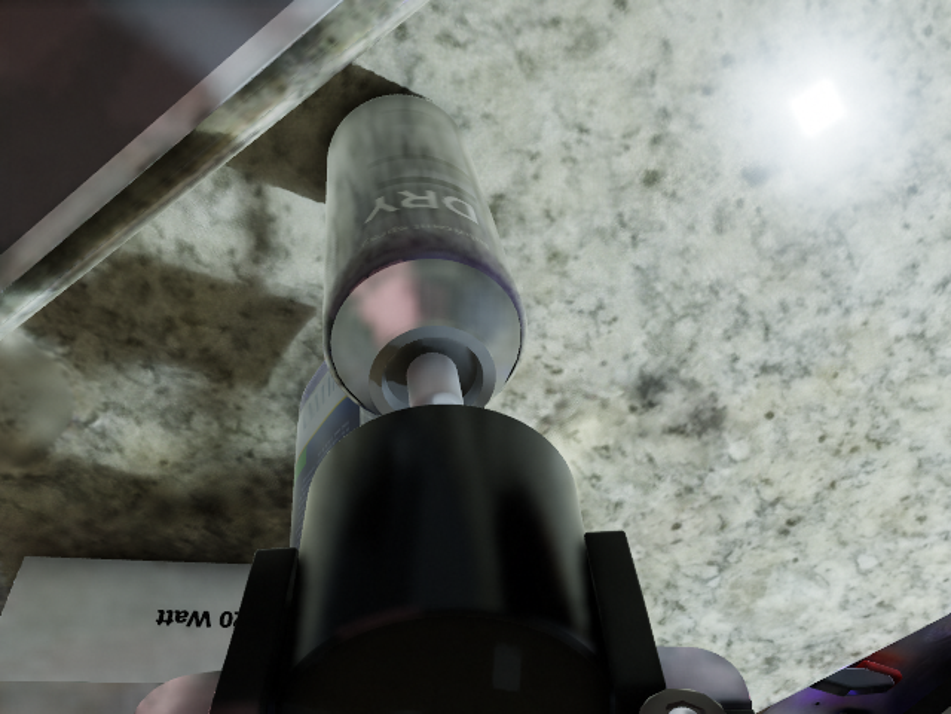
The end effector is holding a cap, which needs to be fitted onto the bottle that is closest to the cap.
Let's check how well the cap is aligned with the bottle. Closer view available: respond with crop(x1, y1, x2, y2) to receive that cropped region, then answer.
crop(250, 324, 640, 714)
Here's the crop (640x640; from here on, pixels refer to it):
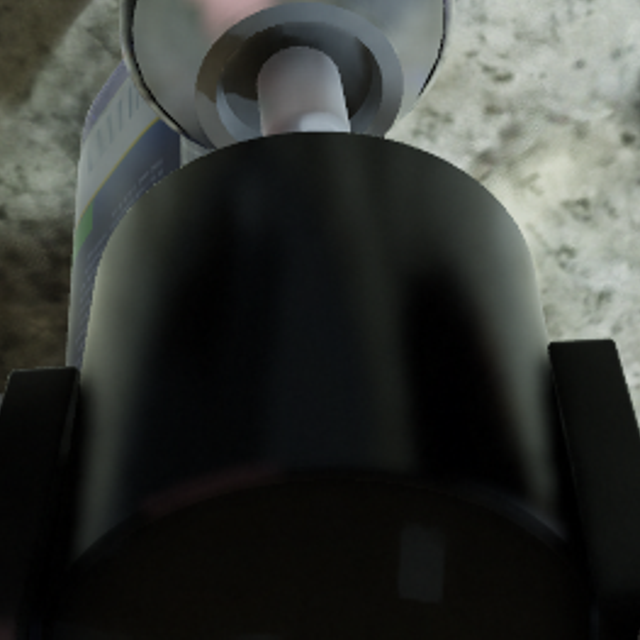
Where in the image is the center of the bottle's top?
(309, 150)
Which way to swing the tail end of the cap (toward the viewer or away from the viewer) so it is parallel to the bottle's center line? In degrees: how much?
1° toward
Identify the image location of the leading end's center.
(316, 306)
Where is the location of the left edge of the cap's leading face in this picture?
(98, 328)
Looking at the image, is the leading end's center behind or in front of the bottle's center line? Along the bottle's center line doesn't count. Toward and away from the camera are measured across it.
in front
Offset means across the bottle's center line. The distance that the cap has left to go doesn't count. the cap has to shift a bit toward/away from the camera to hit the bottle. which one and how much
away, 0.7 mm
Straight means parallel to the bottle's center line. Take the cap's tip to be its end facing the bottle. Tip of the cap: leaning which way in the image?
Right
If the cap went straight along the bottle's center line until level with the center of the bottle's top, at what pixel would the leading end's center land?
(294, 148)
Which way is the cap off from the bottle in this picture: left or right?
left
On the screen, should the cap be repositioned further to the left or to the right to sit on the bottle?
It should be repositioned further to the right.
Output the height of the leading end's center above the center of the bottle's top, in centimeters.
3.15
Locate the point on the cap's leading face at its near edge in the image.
(289, 130)
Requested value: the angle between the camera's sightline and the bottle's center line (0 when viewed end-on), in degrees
36
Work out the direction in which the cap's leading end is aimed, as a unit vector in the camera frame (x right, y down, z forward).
[-0.04, -0.56, 0.83]
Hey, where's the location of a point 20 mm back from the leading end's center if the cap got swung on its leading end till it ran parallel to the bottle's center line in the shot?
(335, 434)
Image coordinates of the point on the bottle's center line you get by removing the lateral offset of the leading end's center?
(333, 308)
